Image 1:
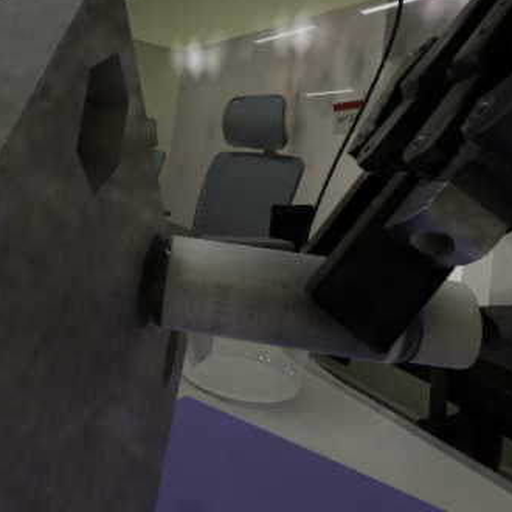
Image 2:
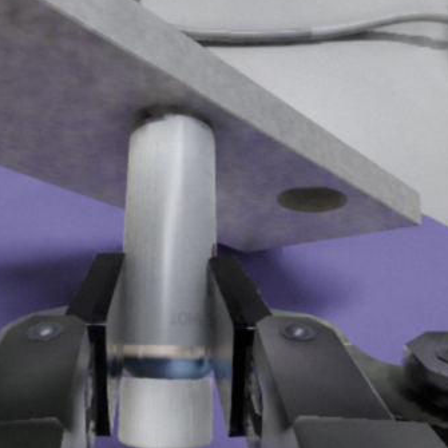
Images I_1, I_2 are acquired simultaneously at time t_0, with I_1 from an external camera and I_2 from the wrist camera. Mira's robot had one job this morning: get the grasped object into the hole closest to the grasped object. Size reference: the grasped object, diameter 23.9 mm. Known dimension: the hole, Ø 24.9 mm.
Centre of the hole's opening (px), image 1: (150, 280)
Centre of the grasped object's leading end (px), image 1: (158, 279)
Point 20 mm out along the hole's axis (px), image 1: (225, 293)
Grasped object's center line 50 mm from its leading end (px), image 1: (349, 307)
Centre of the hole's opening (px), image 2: (172, 130)
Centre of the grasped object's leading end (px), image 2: (172, 134)
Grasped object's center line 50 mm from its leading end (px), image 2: (168, 314)
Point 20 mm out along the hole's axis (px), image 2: (162, 194)
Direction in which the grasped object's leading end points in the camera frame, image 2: [0.03, -0.95, 0.31]
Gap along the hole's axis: 1.8 mm
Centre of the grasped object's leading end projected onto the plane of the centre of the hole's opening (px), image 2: (173, 129)
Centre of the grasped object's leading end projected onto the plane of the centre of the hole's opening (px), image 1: (151, 277)
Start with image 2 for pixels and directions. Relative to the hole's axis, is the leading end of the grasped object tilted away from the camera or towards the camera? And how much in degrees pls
Away, 1°
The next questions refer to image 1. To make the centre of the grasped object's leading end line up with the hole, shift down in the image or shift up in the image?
Down
